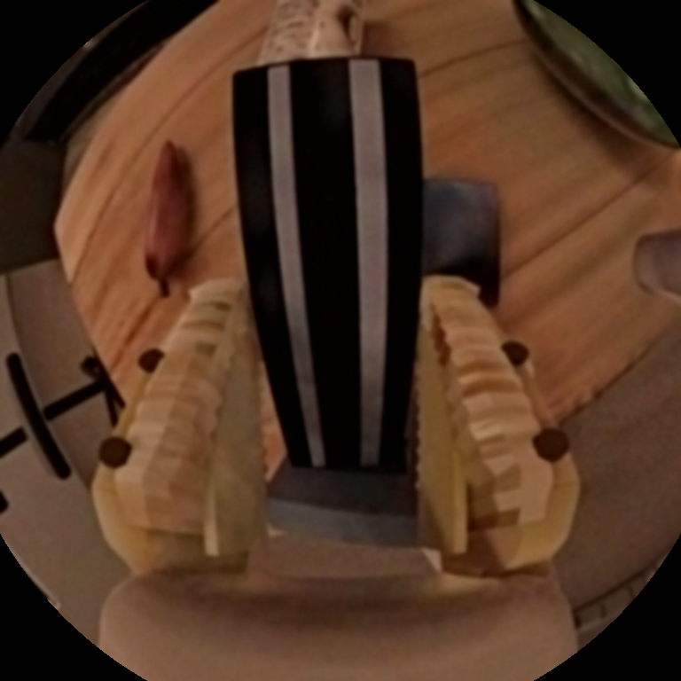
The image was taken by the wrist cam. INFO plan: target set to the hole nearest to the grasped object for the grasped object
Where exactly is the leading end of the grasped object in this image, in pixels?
[345, 446]
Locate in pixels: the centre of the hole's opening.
[357, 453]
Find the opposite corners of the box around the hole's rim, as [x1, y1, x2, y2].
[298, 433, 409, 475]
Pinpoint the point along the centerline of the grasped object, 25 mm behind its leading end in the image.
[343, 413]
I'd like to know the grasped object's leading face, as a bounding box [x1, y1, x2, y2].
[291, 424, 399, 468]
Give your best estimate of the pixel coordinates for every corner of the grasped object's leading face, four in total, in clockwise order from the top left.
[297, 427], [392, 424], [399, 464], [291, 468]
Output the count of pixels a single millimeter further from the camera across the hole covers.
1.1
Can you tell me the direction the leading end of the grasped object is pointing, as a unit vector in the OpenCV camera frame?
[0.05, 0.88, 0.47]
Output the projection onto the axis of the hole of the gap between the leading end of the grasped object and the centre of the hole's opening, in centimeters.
0.37
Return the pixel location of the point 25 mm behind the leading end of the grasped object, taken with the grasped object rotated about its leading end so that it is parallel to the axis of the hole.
[342, 406]
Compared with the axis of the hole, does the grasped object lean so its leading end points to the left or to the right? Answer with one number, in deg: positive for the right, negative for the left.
-0.3
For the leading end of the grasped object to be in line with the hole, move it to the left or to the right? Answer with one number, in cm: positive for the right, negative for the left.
0.64
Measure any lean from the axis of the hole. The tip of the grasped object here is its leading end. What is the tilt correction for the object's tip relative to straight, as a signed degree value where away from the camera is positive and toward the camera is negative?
-12.9°
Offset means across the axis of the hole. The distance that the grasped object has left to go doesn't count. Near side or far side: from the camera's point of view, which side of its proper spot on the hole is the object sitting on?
Far side
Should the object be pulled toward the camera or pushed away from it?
pulled
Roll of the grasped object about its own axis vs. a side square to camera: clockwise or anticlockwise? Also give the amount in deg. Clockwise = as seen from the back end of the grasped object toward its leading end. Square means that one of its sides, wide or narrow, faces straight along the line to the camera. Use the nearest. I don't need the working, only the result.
1.8° clockwise
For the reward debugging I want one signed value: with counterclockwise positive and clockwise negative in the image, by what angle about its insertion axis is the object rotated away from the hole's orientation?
10.8°
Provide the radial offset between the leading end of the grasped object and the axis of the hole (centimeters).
0.67
